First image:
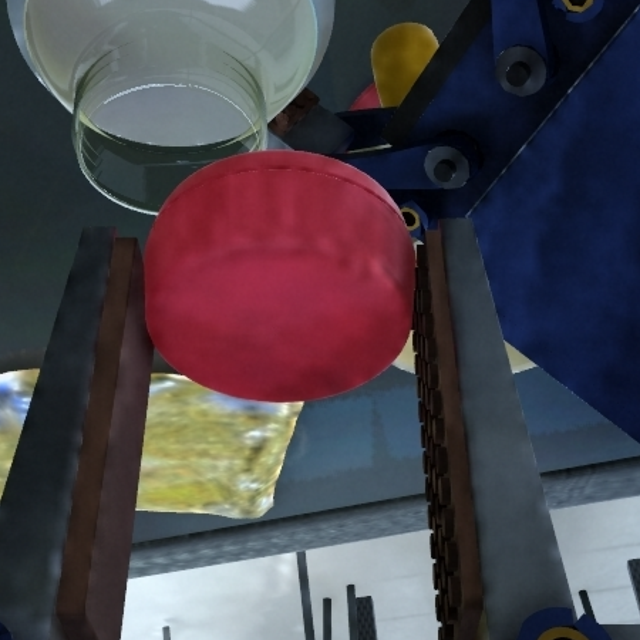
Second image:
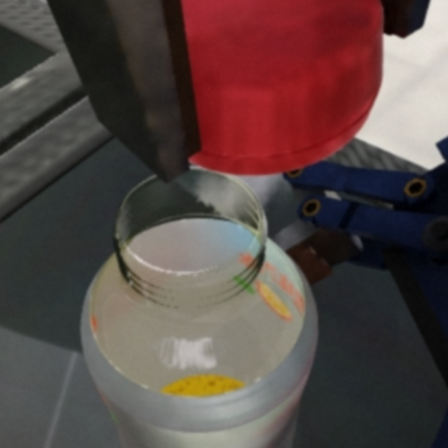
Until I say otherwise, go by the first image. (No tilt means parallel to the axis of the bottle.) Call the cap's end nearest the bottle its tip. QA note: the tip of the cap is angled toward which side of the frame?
Right

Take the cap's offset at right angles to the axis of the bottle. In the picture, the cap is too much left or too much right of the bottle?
Too much right

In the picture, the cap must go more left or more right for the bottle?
More left

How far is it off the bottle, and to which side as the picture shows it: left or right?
17 mm to the right

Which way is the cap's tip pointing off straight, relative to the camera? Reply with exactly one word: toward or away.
away

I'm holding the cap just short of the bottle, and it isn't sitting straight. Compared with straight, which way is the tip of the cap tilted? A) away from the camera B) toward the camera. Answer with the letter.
A

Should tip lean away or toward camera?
toward
